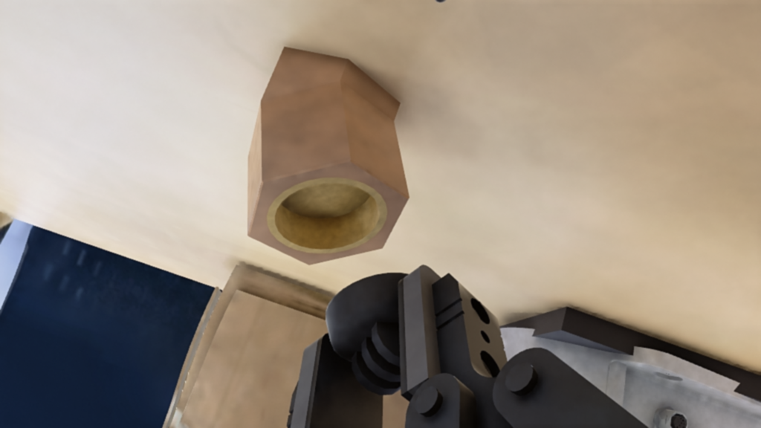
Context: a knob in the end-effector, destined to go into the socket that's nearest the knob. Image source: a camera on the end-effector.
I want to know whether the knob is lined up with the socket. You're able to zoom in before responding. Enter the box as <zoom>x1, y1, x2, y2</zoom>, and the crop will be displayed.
<zoom>230, 78, 580, 428</zoom>
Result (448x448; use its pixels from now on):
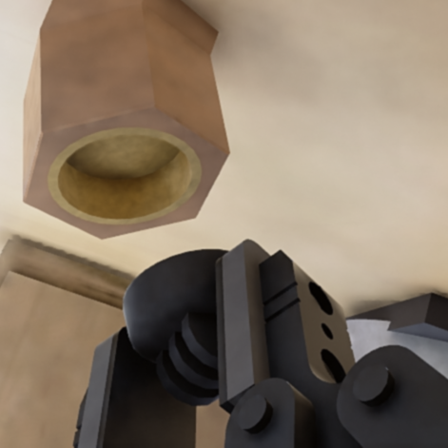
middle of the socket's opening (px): [125, 179]
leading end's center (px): [189, 289]
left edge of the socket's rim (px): [58, 187]
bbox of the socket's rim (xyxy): [57, 134, 191, 219]
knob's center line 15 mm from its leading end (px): [208, 356]
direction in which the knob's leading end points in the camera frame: [-0.24, -0.73, 0.64]
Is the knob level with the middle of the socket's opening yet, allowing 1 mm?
no
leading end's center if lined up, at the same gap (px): [138, 316]
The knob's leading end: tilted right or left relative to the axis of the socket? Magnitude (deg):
left, 6.8°
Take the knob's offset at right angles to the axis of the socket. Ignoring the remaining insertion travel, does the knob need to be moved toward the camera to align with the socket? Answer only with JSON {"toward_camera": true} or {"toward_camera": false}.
{"toward_camera": false}
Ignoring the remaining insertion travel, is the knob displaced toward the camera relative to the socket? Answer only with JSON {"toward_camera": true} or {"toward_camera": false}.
{"toward_camera": true}
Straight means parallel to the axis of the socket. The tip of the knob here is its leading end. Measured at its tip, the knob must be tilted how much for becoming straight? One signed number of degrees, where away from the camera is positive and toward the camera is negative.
-2.2°
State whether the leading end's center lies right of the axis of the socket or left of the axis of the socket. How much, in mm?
right, 10.7 mm
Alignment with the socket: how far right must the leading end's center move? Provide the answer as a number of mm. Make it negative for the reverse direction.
-10.7
